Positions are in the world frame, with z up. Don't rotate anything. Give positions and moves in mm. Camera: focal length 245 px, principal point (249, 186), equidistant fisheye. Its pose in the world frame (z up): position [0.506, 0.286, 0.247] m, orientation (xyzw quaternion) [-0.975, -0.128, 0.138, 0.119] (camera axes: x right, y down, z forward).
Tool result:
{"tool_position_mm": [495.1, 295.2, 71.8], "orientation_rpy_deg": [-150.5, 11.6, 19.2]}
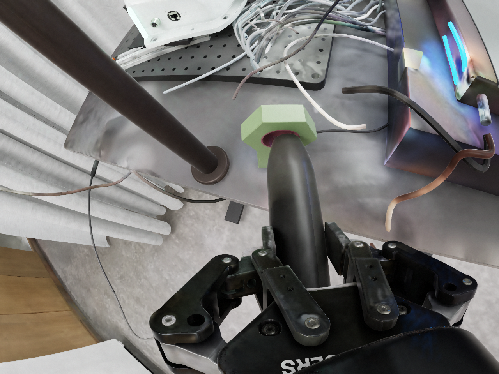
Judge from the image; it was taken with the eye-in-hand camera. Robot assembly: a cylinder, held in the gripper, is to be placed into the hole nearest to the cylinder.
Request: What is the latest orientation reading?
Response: [-150.5, 11.6, 19.2]
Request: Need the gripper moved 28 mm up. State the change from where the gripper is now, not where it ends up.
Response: [0.0, 0.0, 28.0]
